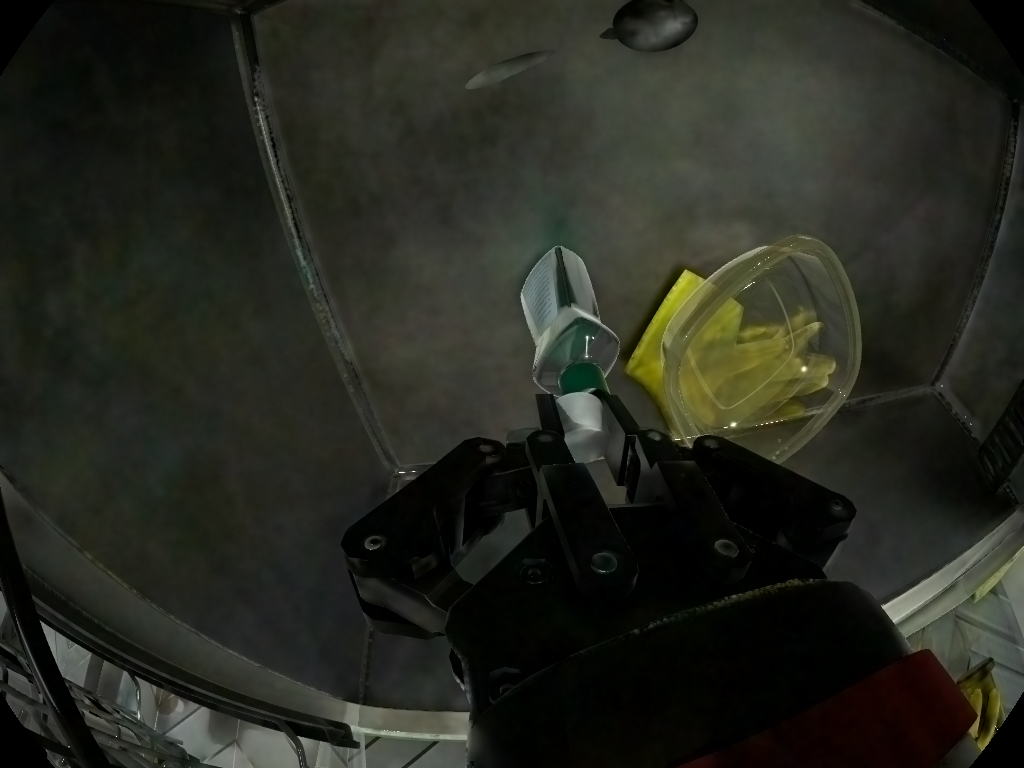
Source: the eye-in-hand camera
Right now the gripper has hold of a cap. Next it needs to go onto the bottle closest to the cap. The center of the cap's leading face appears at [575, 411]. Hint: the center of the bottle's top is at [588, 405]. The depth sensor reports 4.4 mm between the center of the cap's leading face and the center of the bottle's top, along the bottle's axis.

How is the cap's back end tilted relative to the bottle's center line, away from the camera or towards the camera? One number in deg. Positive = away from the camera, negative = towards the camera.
4

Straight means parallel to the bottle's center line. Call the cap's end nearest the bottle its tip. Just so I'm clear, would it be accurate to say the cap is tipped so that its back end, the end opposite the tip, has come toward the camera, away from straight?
No

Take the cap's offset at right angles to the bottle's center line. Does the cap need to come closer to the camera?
No.

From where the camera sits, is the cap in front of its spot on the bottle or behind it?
in front

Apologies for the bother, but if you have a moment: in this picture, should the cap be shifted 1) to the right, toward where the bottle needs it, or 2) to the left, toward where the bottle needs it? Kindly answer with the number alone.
1

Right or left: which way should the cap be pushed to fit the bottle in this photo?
It should be pushed to the right.

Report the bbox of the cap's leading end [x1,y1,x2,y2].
[547, 391, 602, 429]

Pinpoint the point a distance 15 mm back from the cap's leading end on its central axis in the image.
[580, 440]

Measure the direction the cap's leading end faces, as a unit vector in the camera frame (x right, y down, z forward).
[-0.04, -0.69, 0.72]

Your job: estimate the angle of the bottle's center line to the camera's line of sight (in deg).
44°

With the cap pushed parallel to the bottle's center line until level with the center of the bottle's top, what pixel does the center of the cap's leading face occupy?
[573, 404]

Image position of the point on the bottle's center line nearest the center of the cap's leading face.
[590, 412]

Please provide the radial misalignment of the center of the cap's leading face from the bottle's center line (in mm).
7 mm
